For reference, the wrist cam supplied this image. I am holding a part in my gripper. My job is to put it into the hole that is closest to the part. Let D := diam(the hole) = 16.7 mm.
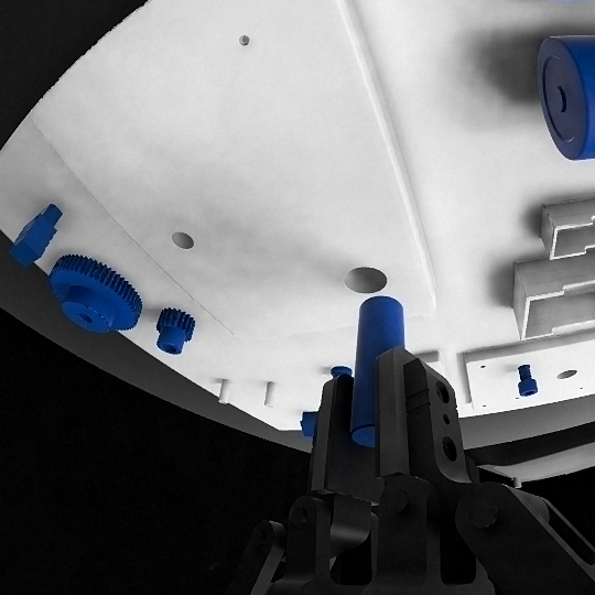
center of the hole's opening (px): (365, 281)
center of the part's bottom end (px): (381, 310)
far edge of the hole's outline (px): (365, 293)
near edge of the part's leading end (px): (382, 294)
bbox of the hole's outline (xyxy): [344, 267, 386, 293]
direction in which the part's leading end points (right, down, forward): [0.01, -0.68, 0.73]
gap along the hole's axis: 15 mm
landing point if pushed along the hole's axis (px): (381, 278)
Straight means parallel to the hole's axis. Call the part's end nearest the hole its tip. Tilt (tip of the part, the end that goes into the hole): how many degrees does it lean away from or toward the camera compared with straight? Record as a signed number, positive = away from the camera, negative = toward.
11°
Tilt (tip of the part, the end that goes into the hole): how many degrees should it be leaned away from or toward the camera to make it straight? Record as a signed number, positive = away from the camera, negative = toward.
-11°
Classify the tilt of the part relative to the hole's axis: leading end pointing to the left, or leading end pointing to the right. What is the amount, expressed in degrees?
right, 2°
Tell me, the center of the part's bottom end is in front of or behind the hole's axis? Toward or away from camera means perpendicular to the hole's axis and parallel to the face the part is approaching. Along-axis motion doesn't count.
in front
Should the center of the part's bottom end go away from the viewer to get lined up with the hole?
yes
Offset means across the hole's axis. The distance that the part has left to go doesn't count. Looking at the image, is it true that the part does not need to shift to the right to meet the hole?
Yes
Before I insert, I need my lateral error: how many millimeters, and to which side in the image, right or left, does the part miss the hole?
6 mm, right
